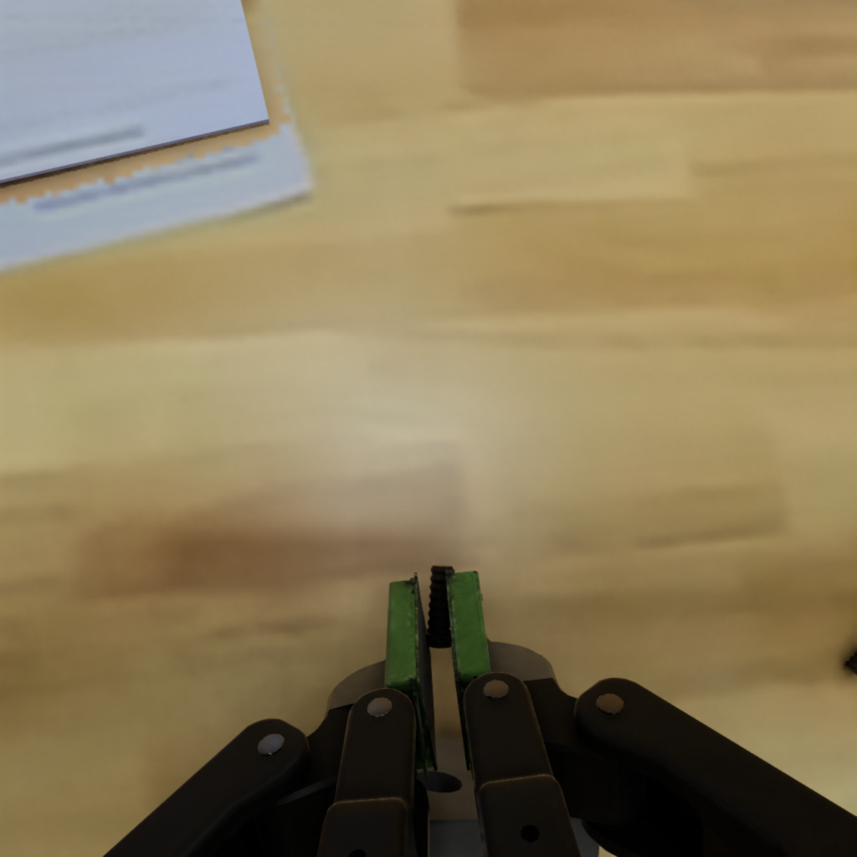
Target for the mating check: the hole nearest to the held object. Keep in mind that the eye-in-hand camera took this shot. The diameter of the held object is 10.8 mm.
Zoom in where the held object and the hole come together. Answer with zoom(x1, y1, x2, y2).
zoom(210, 507, 560, 857)
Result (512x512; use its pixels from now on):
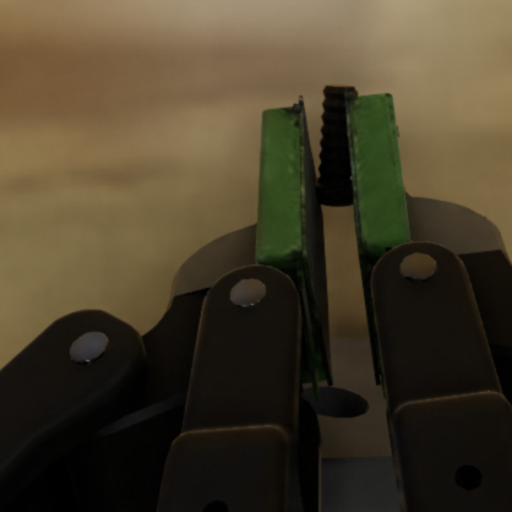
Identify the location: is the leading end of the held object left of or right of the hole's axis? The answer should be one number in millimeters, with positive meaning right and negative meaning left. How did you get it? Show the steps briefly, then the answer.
Leading end at x=333, y=204, hole at x=332, y=401
Gap along the axis ≈ 33.6 mm
Pushed straight in, it lands at x=310, y=418
Its miss has a component of 19.5 px left
Scale that way ≈ 6.03 px/mm
Offset = 19.5 / 6.03 = 3.2 mm
Answer: -3.2
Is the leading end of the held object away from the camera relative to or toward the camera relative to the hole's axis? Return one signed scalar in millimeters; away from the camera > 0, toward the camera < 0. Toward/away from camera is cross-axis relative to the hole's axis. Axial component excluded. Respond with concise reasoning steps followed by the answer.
Leading end at x=333, y=204, hole at x=332, y=401
Gap along the axis ≈ 33.6 mm
Pushed straight in, it lands at x=310, y=418
Its miss has a component of 19.5 px toward the camera
Scale that way ≈ 2.48 px/mm
Offset = 19.5 / 2.48 = 7.9 mm
Answer: -7.9
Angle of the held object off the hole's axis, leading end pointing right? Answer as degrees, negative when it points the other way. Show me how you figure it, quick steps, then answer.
Leading end at x=333, y=204
10 mm back along its center line: x=337, y=142
If it were straight, that would be at x=340, y=143
The difference has a component of 3.3 px left
At about 5.93 px/mm, that's 3.3 / 5.93 = 0.6 mm
Its back end leans asin(0.6 / 10) = 3° that way, so its leading end points right
Answer: 3
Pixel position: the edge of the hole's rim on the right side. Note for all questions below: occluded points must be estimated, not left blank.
x=369, y=406
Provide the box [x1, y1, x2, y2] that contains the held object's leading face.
[306, 198, 361, 210]
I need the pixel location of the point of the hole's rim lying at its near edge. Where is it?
x=331, y=417
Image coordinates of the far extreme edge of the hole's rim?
x=333, y=387
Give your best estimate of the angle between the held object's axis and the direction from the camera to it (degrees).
79°
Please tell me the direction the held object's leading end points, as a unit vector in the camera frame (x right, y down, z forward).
[-0.06, 0.99, -0.14]
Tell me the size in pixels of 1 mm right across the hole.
5.9
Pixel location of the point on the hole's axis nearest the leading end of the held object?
x=353, y=198
